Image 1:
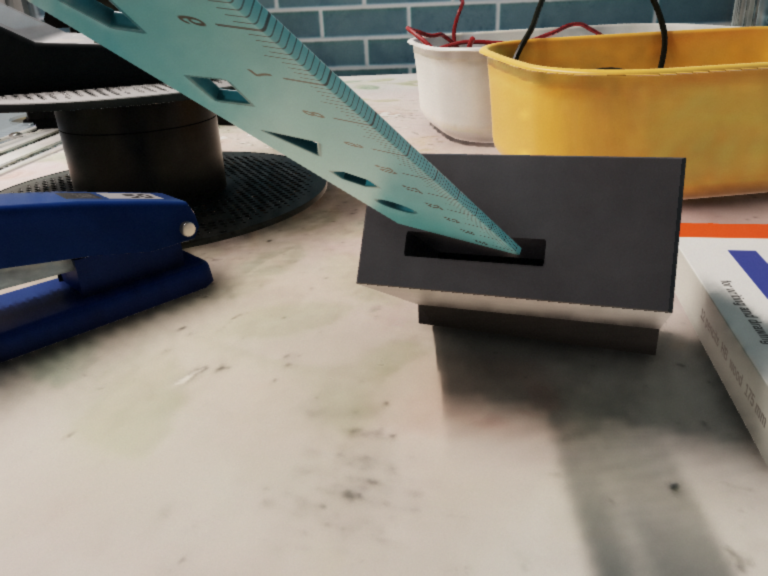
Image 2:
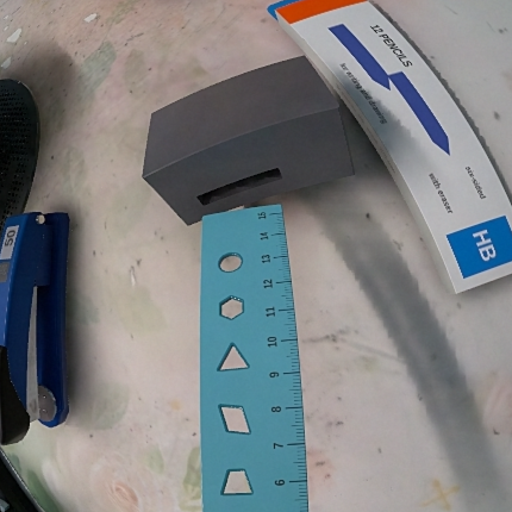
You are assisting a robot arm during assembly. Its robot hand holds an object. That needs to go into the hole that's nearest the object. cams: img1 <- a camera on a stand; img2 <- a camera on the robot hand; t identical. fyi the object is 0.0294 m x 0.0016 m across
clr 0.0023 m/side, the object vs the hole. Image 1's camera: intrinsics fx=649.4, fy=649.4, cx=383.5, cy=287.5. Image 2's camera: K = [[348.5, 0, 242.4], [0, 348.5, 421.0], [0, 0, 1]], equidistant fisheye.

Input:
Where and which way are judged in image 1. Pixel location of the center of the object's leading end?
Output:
(457, 235)
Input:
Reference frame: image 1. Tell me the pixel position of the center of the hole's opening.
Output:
(472, 247)
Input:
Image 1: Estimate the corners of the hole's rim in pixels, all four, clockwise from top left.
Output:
(406, 231), (546, 239), (543, 266), (403, 255)
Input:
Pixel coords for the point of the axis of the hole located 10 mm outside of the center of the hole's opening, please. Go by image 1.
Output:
(462, 239)
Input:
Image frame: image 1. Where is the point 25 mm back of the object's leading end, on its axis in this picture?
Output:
(417, 206)
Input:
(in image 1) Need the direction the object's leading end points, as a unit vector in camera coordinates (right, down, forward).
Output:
[0.40, 0.14, 0.91]
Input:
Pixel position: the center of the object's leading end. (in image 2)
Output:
(241, 210)
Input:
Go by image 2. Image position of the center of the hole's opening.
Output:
(239, 186)
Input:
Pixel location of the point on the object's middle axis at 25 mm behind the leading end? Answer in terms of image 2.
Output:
(244, 262)
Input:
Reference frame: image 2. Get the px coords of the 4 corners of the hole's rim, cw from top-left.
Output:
(196, 196), (278, 167), (283, 178), (203, 206)
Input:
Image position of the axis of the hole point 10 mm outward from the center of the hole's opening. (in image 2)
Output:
(241, 203)
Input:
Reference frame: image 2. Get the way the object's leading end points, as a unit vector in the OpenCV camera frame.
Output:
[-0.03, -0.98, 0.17]
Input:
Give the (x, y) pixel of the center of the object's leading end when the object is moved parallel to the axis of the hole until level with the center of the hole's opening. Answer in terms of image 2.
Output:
(238, 186)
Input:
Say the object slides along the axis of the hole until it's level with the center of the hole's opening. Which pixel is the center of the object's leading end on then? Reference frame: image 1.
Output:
(471, 247)
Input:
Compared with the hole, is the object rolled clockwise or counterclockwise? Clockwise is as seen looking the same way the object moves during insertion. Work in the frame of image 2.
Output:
Clockwise
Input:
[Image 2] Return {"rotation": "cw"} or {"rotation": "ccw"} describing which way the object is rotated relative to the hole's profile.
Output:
{"rotation": "cw"}
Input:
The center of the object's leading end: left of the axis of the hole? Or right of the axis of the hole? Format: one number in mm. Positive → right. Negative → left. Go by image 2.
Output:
-0.3
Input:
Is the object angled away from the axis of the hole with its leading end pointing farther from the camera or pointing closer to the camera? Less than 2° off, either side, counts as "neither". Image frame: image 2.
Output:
neither
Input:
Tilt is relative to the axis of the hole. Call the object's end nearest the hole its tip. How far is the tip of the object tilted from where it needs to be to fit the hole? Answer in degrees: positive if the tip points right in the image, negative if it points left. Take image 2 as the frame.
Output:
+3.5°
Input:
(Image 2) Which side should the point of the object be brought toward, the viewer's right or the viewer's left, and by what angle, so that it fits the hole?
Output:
The viewer's left, 3.5°
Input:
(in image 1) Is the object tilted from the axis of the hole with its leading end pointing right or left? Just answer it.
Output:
Right
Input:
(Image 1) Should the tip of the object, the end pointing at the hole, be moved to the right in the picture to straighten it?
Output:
No
